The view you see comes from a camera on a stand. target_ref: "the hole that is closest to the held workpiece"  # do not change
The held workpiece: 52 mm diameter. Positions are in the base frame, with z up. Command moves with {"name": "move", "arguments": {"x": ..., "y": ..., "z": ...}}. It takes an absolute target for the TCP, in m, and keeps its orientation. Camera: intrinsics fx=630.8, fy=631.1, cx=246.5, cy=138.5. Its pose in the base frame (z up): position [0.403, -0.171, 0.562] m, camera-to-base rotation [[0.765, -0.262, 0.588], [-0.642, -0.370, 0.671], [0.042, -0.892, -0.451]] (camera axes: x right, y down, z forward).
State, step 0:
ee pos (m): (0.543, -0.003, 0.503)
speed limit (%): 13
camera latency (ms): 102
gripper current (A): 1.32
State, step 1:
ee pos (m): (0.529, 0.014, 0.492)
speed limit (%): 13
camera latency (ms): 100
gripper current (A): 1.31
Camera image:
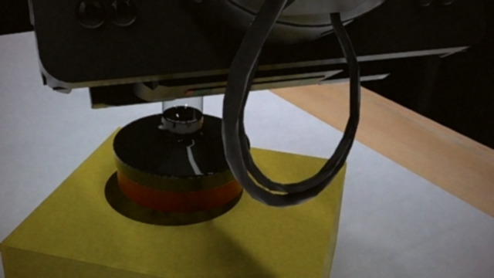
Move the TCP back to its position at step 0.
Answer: {"name": "move", "arguments": {"x": 0.543, "y": -0.003, "z": 0.503}}
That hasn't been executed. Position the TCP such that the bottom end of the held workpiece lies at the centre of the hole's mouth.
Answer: {"name": "move", "arguments": {"x": 0.523, "y": 0.011, "z": 0.491}}
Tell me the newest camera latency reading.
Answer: 100 ms
